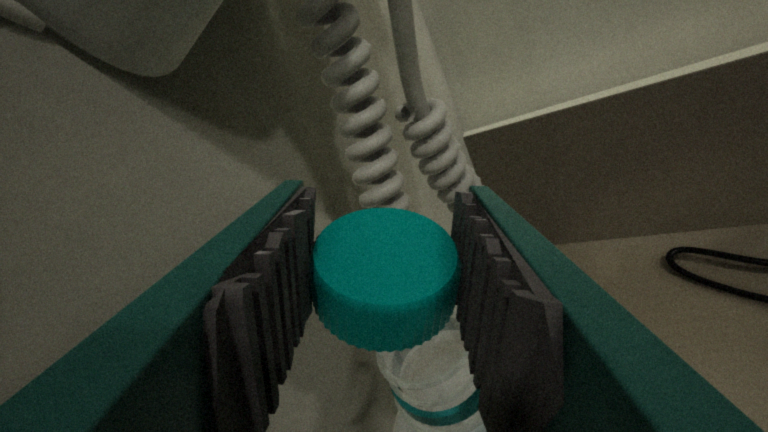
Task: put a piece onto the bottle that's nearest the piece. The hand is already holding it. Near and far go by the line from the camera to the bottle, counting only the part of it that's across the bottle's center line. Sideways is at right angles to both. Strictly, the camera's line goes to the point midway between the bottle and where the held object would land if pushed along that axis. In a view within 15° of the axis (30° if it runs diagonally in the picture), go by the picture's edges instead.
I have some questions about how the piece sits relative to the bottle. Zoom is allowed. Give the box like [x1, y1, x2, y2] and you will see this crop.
[260, 132, 560, 432]
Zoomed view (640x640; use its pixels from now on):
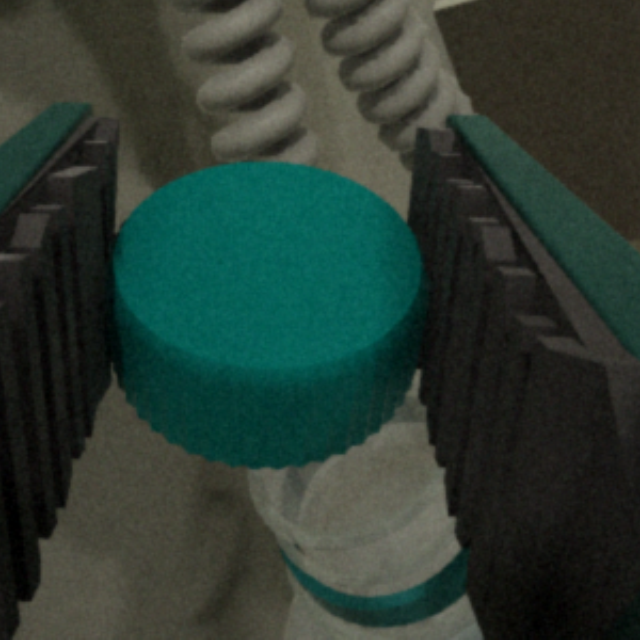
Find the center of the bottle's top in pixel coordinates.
[347, 435]
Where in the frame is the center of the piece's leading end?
[264, 333]
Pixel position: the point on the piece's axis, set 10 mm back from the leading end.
[267, 263]
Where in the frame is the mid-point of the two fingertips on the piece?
[266, 216]
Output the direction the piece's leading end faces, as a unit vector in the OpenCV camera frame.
[-0.03, 0.81, 0.59]
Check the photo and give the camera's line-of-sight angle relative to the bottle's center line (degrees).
43.0
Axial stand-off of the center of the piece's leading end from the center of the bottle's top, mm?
21.9 mm
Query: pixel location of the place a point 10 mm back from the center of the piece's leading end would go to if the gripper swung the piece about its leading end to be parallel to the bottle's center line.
[222, 264]
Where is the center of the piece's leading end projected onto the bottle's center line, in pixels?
[272, 310]
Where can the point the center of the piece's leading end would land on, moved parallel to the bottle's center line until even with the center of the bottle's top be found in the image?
[342, 459]
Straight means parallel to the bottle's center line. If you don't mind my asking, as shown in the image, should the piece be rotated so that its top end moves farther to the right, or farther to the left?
Its top end should move 22.6° farther to the left.
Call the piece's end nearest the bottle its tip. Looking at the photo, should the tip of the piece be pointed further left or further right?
It should be pointed further right.
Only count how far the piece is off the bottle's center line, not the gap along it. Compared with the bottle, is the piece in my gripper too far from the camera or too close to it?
It's too close to the camera.
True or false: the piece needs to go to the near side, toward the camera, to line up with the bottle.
False
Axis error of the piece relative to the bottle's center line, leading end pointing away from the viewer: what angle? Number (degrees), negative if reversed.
15.4
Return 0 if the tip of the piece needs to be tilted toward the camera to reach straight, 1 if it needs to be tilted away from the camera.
0
